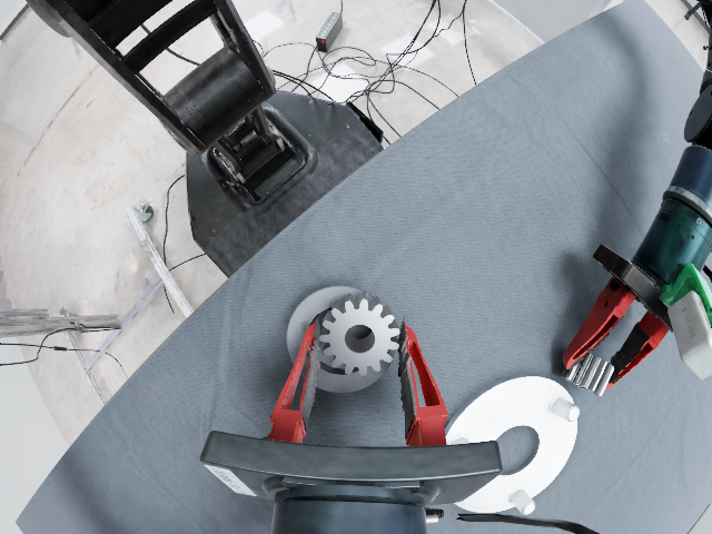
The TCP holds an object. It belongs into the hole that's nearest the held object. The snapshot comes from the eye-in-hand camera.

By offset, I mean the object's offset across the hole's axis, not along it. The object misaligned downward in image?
No
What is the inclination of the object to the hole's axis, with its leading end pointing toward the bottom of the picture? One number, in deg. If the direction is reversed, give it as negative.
-8
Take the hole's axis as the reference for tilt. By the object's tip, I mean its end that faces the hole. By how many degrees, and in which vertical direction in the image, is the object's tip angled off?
8° up
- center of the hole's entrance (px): (340, 341)
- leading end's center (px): (359, 326)
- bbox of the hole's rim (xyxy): [305, 306, 375, 374]
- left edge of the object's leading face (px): (324, 326)
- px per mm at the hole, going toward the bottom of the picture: 1.6
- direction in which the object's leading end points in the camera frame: [0.01, -0.06, 1.00]
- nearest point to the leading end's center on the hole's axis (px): (339, 342)
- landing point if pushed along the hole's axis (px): (359, 325)
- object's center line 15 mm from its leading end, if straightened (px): (359, 329)
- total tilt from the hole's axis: 8°
